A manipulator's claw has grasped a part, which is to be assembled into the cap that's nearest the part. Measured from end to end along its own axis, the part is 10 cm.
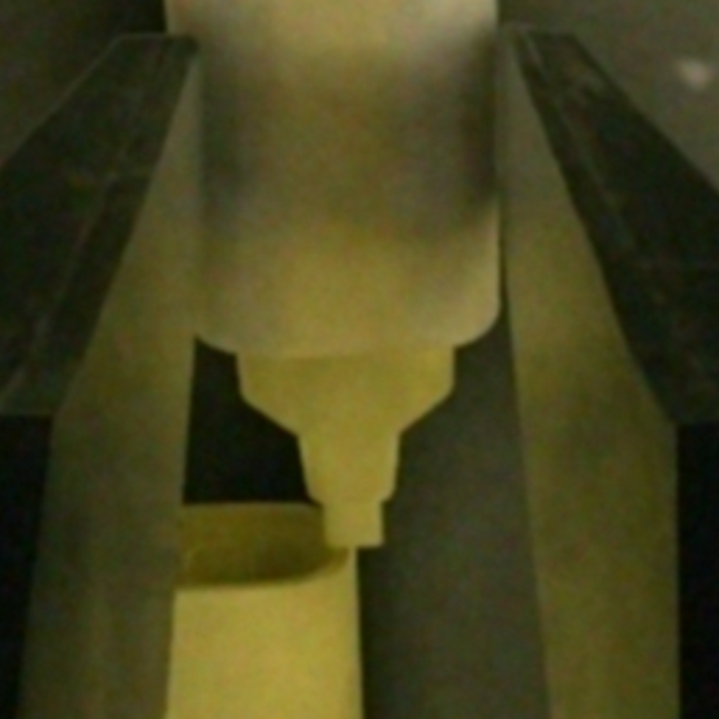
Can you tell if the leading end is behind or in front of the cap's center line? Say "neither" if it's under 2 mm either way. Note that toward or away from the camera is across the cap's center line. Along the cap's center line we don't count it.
In front

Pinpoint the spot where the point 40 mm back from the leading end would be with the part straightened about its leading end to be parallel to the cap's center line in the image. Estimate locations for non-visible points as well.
(330, 59)

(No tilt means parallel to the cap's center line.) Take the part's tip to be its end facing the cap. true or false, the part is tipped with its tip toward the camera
false

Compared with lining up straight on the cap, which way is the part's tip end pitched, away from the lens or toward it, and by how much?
Away from the lens, 13°

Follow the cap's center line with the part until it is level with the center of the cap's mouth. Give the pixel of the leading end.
(354, 556)

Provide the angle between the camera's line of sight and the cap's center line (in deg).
64°

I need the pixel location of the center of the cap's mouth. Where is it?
(210, 545)

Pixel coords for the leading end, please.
(353, 541)

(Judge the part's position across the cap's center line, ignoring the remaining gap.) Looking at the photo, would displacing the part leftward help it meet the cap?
Yes

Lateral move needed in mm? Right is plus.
-11.7 mm

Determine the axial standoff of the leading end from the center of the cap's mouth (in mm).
1.3 mm

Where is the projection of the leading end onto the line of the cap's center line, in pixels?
(209, 531)

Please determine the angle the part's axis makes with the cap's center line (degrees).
13°
